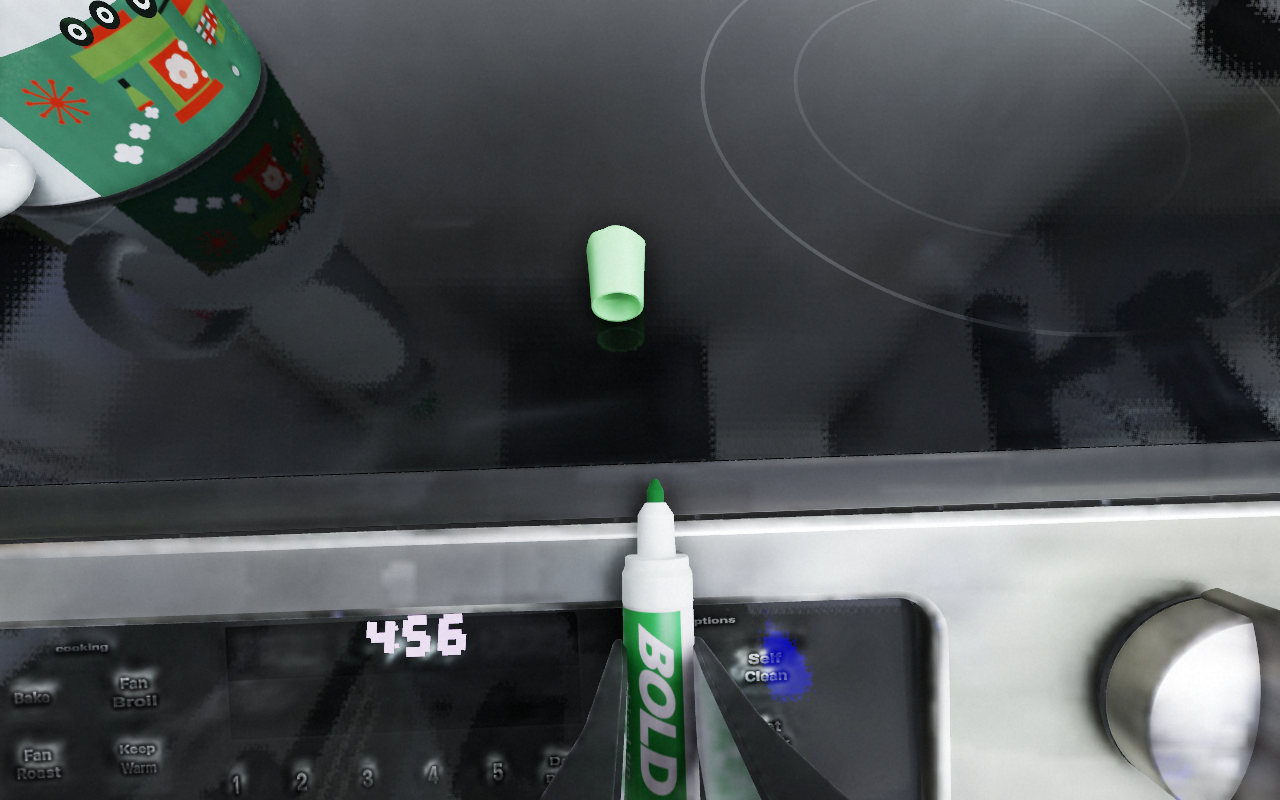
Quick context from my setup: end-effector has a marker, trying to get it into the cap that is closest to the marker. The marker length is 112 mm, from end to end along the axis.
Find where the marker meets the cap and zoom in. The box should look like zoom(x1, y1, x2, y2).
zoom(390, 70, 850, 530)
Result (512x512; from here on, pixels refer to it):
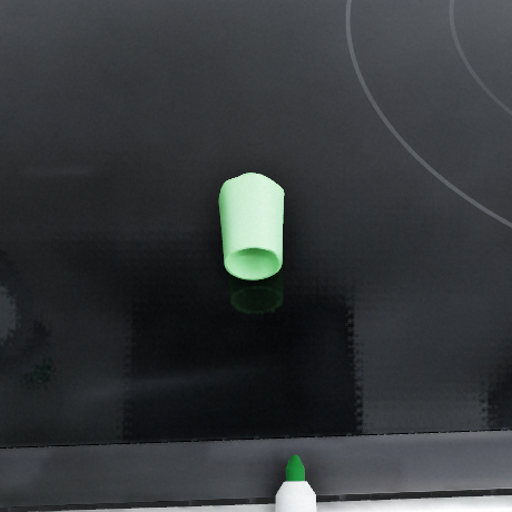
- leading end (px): (294,455)
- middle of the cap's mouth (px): (253,264)
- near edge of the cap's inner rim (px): (251,247)
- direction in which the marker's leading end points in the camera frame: [-0.02, -0.98, 0.20]
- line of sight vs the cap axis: 55 degrees
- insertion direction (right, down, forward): [-0.05, -0.91, 0.41]
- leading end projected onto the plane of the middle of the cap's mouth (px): (283,266)
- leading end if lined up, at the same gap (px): (259,455)
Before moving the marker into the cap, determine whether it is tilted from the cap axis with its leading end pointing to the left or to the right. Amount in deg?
2 degrees right
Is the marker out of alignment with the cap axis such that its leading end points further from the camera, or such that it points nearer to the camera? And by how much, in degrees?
13 degrees nearer
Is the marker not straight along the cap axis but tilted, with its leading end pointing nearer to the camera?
yes
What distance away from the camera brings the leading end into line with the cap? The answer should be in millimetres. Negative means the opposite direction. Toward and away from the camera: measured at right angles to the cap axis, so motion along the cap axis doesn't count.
-2
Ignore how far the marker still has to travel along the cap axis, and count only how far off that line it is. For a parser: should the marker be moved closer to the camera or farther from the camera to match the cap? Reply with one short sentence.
It should be moved closer to the camera.
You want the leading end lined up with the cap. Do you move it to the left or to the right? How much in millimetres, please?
8 mm left
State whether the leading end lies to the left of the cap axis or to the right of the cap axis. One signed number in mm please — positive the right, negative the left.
8
